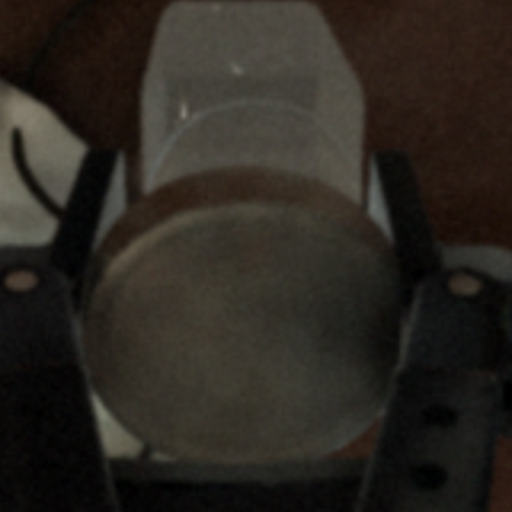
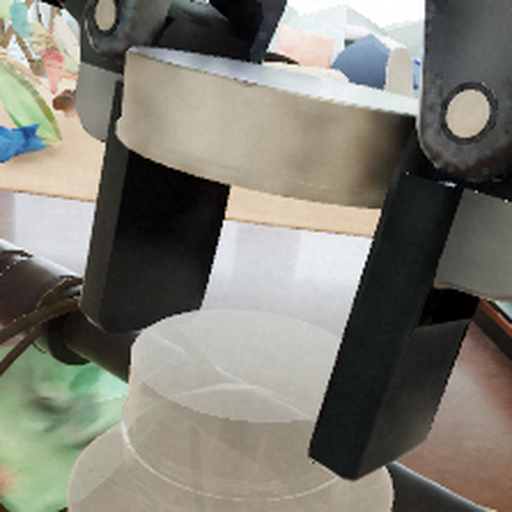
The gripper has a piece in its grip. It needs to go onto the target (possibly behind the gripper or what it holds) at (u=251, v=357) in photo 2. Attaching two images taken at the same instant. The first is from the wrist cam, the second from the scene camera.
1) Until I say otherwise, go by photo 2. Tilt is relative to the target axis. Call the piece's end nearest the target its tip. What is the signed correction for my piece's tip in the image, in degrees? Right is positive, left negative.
2°
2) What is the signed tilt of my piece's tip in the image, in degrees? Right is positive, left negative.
-2°
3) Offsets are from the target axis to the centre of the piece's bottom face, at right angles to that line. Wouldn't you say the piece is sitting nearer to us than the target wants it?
Yes
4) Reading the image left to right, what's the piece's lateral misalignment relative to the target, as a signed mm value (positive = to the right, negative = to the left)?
+1.7 mm
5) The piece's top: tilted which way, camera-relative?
Away from the camera.
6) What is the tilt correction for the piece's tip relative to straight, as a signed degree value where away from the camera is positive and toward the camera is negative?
+2°
